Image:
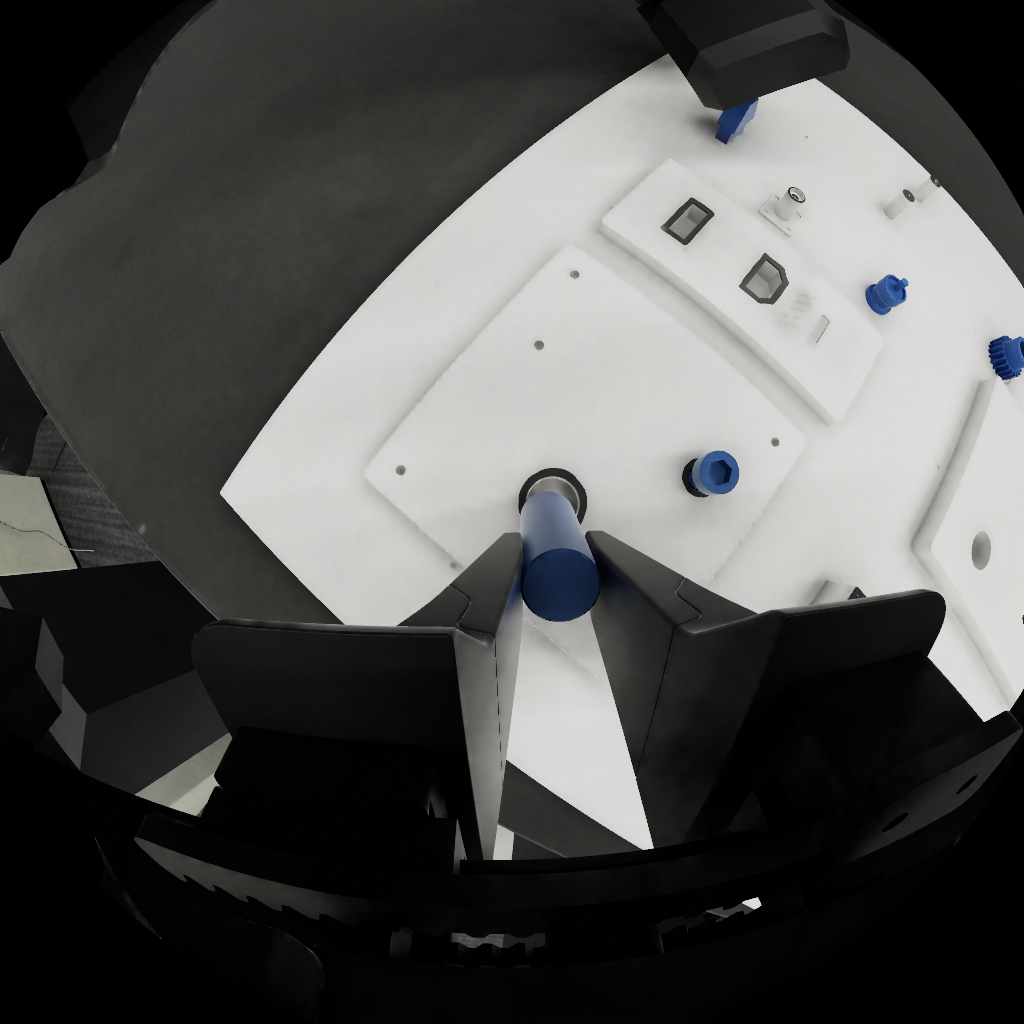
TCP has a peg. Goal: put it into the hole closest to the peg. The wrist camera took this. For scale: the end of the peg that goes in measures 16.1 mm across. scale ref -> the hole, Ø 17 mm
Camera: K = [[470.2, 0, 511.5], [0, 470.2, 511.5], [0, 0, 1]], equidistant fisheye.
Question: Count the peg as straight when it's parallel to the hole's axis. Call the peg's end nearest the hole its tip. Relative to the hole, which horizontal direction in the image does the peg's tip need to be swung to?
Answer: Right

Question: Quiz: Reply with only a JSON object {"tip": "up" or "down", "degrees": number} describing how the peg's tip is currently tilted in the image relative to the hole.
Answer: {"tip": "up", "degrees": 15.8}

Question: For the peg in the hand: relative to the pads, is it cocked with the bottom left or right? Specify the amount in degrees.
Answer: Right, 1.5 degrees

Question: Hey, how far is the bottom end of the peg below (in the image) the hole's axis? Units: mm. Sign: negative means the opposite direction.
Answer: 4.4

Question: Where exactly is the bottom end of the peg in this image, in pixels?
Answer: (547, 517)

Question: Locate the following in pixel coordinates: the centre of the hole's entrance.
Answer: (552, 503)

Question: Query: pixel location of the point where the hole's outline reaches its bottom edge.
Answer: (552, 530)

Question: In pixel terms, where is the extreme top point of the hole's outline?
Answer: (552, 476)

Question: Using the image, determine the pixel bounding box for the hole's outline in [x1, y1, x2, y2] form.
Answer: [525, 476, 579, 530]

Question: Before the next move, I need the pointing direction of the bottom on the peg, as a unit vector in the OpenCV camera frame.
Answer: [0.02, -0.26, 0.97]

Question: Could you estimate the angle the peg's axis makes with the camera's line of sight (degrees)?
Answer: 16.0 degrees

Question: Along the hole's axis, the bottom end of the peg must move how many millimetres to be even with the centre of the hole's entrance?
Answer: Can't tell exactly when looking along the axis: roughly 0 to 14 mm. A look from the side would help.

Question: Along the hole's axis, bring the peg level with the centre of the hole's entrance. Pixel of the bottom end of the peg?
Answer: (547, 517)
